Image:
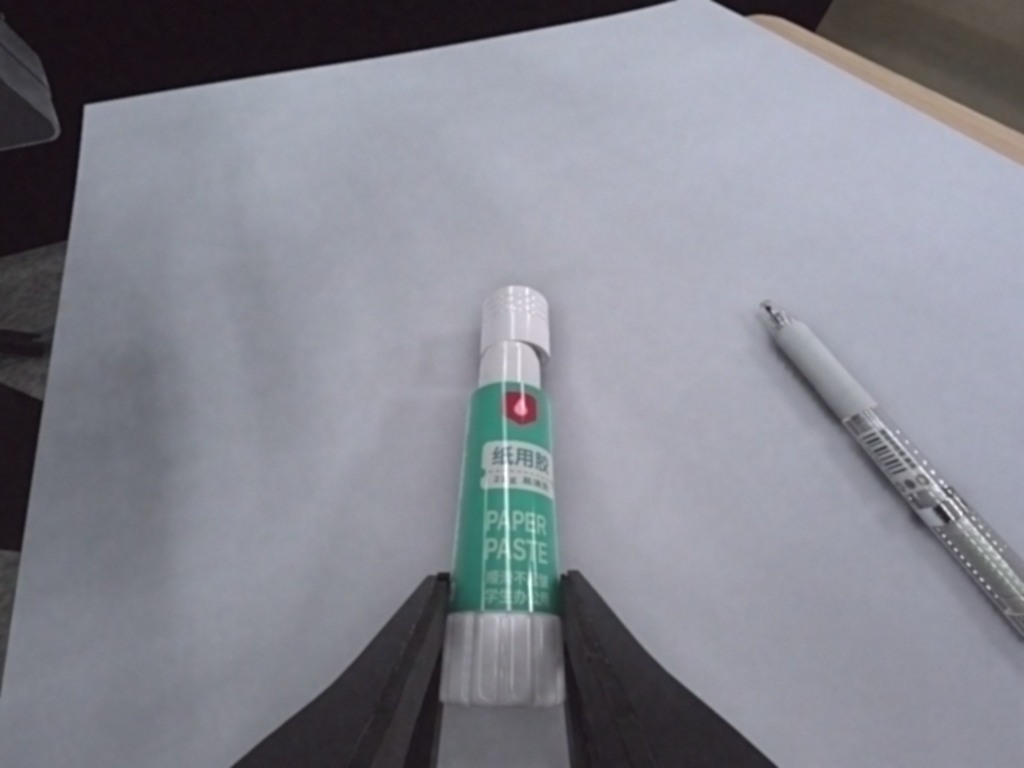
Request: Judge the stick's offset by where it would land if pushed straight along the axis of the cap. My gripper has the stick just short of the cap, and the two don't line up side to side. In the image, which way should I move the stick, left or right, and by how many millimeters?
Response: Right, 2 mm
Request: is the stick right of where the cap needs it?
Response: no
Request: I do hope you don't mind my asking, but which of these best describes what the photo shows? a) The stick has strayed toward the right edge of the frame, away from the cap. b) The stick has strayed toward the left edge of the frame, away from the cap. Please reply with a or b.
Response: b
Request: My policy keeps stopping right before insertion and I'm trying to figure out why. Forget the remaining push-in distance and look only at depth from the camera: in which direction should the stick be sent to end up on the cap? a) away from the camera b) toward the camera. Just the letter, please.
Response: a
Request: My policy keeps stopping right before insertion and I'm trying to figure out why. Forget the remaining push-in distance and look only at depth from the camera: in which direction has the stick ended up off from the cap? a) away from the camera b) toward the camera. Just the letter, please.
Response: b
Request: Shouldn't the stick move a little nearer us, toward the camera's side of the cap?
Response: No
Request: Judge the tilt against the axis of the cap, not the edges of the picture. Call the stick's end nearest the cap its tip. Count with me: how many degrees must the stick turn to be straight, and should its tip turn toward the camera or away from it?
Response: 7 degrees, toward the camera.
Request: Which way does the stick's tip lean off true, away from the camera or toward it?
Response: Away
